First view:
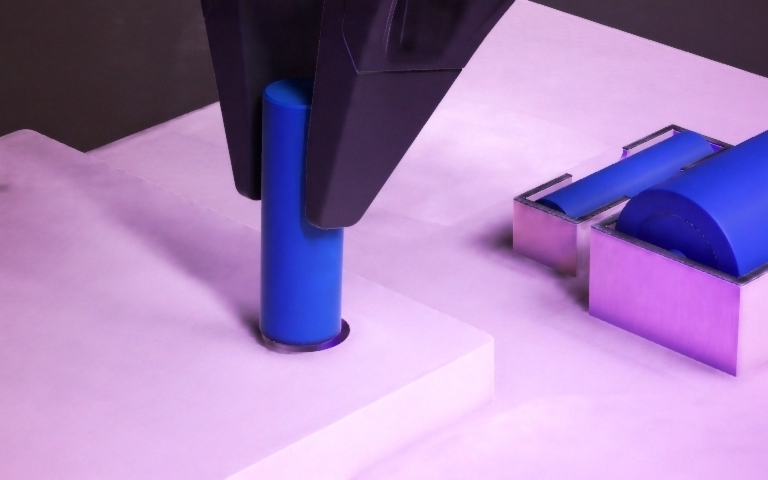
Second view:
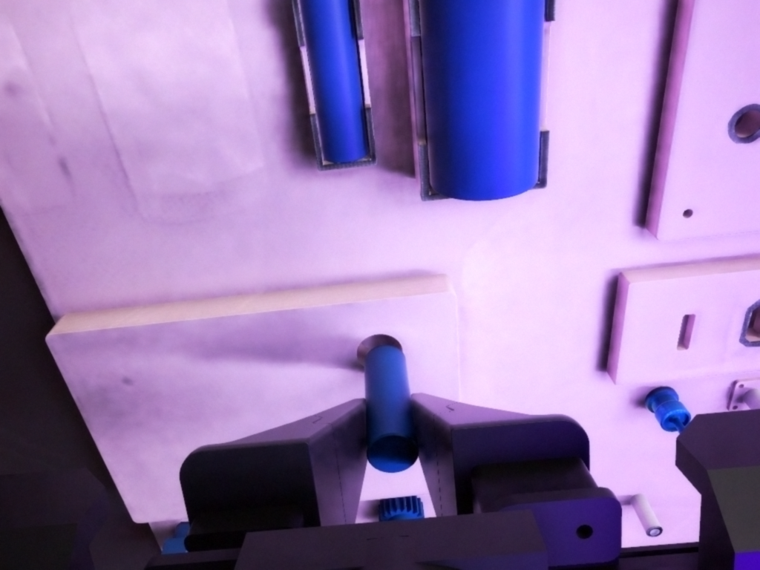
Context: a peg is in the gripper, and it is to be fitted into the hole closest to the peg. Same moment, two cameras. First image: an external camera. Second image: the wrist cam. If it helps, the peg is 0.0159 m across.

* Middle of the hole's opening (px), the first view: (305, 330)
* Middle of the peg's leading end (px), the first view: (300, 330)
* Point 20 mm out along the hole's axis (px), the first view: (302, 238)
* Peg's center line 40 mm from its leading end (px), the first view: (304, 138)
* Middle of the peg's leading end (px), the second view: (385, 361)
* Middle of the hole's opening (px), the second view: (379, 353)
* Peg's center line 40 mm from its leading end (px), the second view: (391, 433)
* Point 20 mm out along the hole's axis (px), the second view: (382, 387)
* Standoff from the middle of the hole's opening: 1.8 mm
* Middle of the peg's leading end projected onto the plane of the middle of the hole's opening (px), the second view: (384, 358)
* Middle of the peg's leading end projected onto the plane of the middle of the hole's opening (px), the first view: (300, 338)
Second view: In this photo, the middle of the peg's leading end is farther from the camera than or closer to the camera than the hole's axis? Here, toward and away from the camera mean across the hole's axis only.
Farther
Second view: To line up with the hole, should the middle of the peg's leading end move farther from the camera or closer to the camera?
Closer
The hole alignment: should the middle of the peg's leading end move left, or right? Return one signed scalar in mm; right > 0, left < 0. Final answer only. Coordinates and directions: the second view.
-1.8
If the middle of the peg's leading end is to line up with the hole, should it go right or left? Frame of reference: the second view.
Left
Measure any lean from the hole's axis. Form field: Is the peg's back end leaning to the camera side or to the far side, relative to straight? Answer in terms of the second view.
The back end leans 4° to the camera side.
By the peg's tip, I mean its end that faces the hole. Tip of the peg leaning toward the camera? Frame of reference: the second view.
No
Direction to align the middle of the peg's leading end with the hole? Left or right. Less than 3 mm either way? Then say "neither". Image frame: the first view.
neither
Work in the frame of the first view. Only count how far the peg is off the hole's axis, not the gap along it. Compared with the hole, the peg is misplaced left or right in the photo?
Left
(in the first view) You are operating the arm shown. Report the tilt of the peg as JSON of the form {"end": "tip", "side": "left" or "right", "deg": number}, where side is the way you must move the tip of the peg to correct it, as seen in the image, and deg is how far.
{"end": "tip", "side": "right", "deg": 3}
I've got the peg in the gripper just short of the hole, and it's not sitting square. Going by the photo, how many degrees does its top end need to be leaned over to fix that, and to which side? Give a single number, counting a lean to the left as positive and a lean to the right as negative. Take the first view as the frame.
3°
